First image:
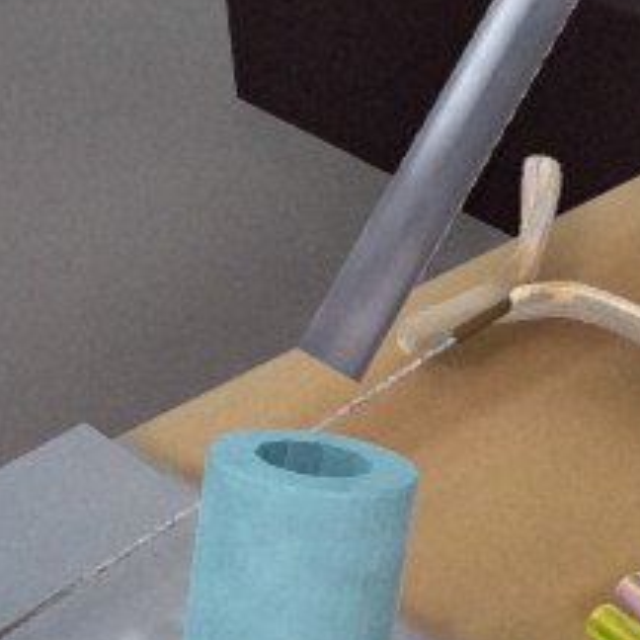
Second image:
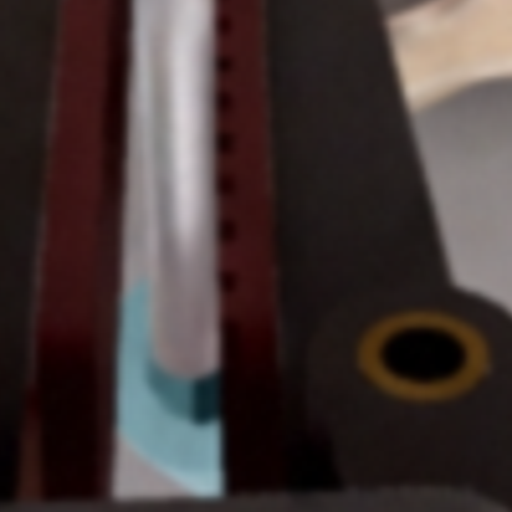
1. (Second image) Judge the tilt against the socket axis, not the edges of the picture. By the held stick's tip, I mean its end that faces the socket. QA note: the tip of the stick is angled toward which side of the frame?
Left
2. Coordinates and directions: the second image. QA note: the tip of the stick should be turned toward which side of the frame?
Right
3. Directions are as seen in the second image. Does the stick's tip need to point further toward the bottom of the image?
No
